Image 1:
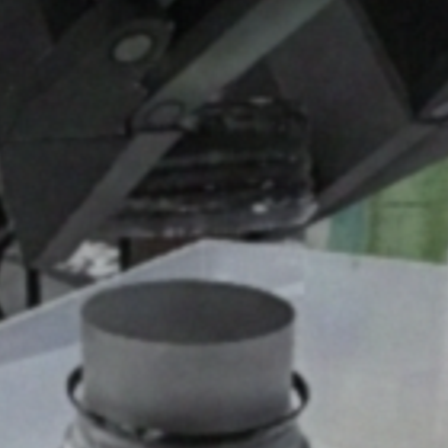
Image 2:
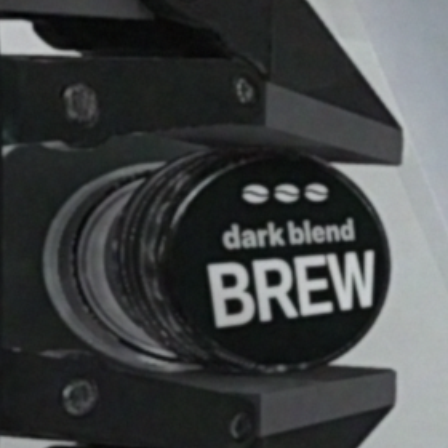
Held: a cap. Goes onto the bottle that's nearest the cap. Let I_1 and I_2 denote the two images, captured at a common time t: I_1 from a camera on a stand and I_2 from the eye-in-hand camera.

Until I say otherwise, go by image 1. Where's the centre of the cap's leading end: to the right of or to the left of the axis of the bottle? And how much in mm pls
0.0 mm
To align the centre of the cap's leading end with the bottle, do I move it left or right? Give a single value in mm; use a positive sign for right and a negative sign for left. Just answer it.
0.0
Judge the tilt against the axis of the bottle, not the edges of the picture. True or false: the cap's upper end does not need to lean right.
false
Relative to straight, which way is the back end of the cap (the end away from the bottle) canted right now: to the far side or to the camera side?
Far side
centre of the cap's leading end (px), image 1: (184, 226)
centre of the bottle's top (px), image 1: (184, 307)
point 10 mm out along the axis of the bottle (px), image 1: (184, 247)
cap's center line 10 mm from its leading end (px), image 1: (181, 162)
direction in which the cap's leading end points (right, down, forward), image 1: [0.07, 0.99, 0.09]
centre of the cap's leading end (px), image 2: (239, 260)
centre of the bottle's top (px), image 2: (216, 263)
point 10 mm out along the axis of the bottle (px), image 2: (233, 261)
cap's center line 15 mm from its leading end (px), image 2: (282, 262)
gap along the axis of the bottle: 13.3 mm
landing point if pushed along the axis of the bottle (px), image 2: (217, 263)
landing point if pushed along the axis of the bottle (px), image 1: (184, 307)
